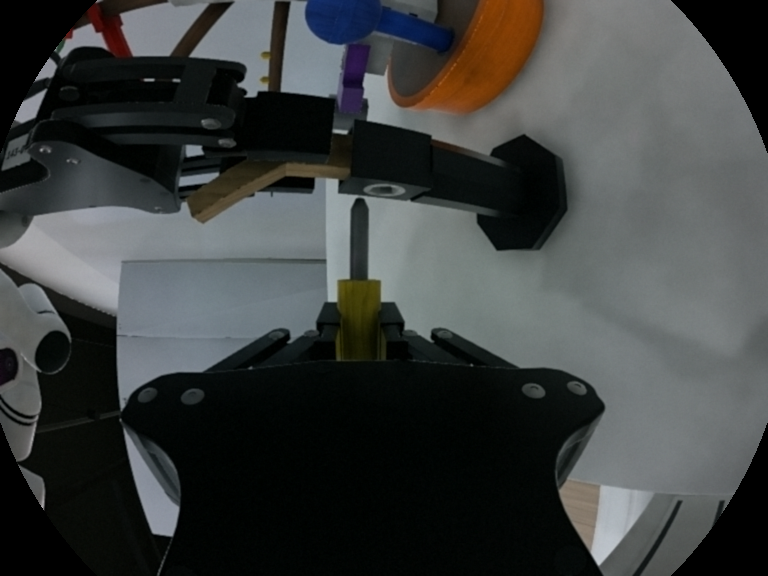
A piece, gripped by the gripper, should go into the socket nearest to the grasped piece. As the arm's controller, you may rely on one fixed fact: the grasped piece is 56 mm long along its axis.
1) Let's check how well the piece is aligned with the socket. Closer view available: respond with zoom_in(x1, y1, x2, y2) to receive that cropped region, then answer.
zoom_in(310, 160, 430, 280)
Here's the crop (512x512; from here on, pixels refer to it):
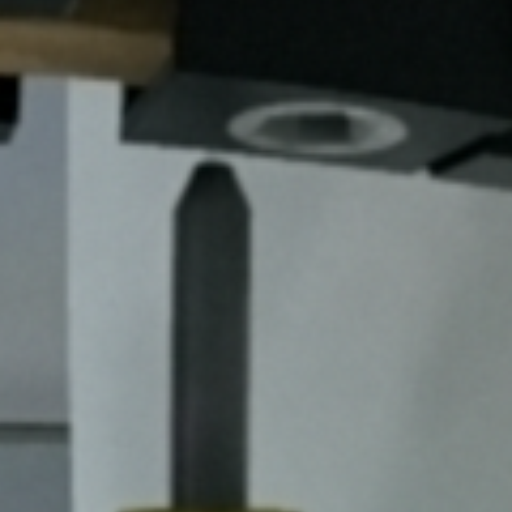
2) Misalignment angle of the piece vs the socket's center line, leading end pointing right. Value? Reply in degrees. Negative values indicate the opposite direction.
-1
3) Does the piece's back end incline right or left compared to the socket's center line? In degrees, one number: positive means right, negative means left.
+1
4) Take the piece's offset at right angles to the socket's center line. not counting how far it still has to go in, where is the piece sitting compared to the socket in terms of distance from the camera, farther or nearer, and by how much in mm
farther, 3.0 mm
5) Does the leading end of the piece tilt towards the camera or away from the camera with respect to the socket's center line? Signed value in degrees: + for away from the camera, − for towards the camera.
-1
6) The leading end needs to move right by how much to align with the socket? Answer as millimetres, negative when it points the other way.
+8.2
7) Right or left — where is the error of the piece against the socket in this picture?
Left
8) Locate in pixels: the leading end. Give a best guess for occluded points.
(213, 162)
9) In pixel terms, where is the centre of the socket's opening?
(317, 130)
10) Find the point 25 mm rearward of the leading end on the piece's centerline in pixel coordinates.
(208, 471)
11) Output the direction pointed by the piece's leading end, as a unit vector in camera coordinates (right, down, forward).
[0.01, -1.00, -0.08]
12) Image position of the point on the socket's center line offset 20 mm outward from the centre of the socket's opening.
(310, 380)
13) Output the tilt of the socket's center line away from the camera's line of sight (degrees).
73°
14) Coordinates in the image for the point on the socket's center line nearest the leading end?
(316, 156)
